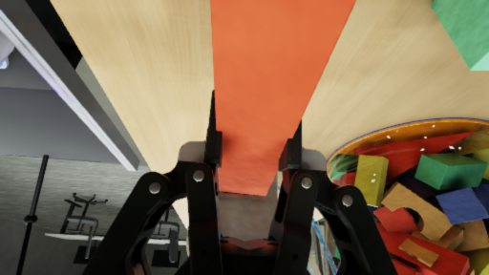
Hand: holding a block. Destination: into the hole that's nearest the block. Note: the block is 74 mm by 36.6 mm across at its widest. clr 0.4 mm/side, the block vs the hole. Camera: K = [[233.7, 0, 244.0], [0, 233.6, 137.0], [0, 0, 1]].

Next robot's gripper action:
Swing the block's tail end 3° closer to the camera, pivoting on its leading end. Shift the block 6.0 mm farther from the camera. Then push it straight in.
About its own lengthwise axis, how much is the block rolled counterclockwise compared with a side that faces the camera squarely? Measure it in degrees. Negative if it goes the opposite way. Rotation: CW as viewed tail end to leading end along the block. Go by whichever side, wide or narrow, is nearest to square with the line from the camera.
+4
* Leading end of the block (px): (246, 151)
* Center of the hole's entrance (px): (245, 154)
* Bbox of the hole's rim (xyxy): [221, 120, 266, 196]
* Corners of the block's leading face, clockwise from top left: (230, 115), (268, 119), (266, 196), (218, 191)
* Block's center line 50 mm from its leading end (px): (252, 115)
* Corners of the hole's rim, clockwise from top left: (229, 120), (266, 123), (264, 196), (221, 192)
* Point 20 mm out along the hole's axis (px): (247, 145)
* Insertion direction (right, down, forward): [-0.06, 0.49, 0.87]
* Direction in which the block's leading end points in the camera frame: [-0.08, 0.54, 0.84]
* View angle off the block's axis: 30°
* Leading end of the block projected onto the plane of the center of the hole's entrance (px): (244, 160)
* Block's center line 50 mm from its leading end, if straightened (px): (251, 119)
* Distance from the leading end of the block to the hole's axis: 6.0 mm
